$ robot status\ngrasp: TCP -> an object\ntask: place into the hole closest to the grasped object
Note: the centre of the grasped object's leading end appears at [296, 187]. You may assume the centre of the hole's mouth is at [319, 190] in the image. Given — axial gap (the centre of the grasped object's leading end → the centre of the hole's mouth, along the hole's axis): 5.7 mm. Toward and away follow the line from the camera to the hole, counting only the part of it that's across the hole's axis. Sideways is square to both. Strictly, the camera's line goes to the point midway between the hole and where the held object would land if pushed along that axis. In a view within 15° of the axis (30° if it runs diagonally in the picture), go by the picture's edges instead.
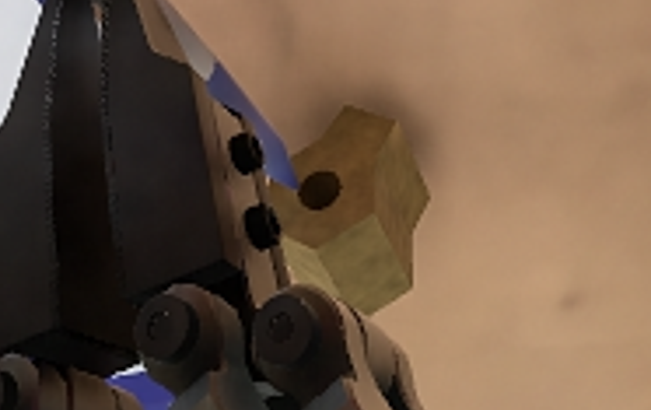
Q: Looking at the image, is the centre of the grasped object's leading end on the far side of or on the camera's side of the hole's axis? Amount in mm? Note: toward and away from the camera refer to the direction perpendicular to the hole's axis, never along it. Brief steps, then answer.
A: Leading end at [296, 187], hole at [319, 190]
Gap along the axis ≈ 5.7 mm
Pushed straight in, it lands at [305, 202]
Its miss has a component of 2.8 px towards the camera
Scale that way ≈ 3.58 px/mm
Offset = 2.8 / 3.58 = 0.8 mm
Answer: Camera's side, 0.8 mm
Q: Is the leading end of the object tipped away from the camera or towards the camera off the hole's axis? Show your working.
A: Leading end at [296, 187]
30 mm back along its center line: [234, 117]
If it were straight, that would be at [246, 101]
The difference has a component of 6.6 px towards the camera
At about 3.48 px/mm, that's 6.6 / 3.48 = 1.9 mm
Its back end leans asin(1.9 / 30) = 4° that way, so its leading end points away from the camera
Answer: Away
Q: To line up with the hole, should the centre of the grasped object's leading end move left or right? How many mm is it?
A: Right, 4.2 mm
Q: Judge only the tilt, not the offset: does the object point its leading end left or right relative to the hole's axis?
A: Right
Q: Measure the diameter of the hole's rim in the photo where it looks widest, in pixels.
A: 46 px
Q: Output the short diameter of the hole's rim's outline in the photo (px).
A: 37 px
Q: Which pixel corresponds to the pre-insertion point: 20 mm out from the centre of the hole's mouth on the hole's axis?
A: [289, 135]
